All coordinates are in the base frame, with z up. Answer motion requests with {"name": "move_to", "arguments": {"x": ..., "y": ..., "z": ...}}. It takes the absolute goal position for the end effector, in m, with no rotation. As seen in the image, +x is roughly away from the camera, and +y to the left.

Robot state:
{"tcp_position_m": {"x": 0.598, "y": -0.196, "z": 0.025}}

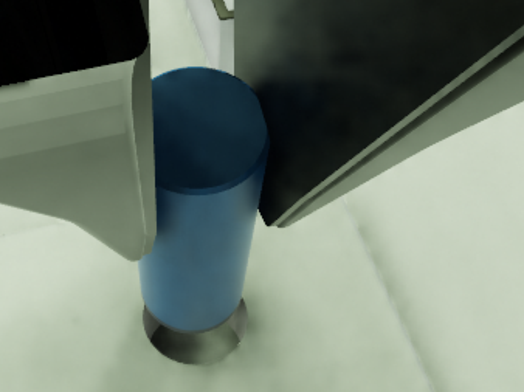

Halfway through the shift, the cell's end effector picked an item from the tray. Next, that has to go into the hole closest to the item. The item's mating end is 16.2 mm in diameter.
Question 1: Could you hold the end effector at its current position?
{"name": "move_to", "arguments": {"x": 0.598, "y": -0.196, "z": 0.025}}

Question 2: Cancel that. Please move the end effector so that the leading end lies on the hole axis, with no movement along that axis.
{"name": "move_to", "arguments": {"x": 0.596, "y": -0.197, "z": 0.025}}
